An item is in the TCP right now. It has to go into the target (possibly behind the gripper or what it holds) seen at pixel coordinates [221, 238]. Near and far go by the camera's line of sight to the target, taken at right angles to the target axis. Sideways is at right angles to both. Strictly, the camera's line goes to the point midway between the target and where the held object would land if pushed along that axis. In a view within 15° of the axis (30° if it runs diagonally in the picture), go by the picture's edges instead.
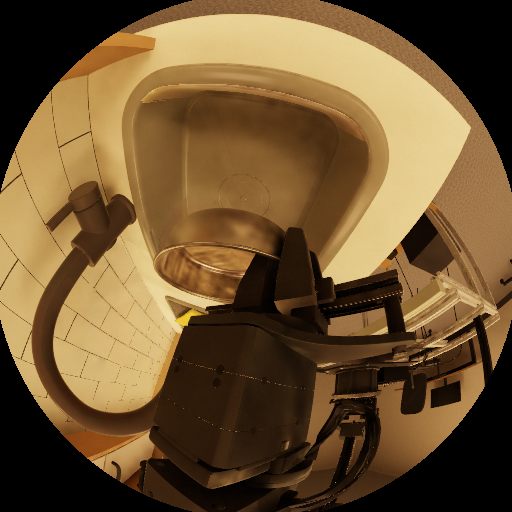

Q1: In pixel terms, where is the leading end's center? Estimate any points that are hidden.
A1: (231, 247)
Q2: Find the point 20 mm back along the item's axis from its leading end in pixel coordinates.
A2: (228, 271)
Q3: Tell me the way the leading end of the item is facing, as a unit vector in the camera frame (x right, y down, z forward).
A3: [0.06, -0.87, 0.49]
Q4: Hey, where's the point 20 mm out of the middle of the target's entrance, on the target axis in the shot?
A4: (212, 256)
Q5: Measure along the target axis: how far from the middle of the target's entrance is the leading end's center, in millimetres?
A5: 11.2 mm
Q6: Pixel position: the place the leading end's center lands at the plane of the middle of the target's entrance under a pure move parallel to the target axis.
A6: (235, 237)
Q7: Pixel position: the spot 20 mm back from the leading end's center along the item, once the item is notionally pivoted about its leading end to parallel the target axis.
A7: (223, 267)
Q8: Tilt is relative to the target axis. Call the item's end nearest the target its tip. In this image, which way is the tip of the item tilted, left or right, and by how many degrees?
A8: Left, 12 degrees
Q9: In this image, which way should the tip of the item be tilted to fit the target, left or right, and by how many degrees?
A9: Right, 12 degrees
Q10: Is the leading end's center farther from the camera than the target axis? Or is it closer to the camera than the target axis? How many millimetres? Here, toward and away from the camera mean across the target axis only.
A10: 7.6 mm closer
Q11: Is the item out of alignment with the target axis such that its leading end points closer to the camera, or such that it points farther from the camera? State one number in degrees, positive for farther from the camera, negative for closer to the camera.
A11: -9
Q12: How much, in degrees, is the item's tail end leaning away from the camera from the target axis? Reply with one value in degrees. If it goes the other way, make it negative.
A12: 9
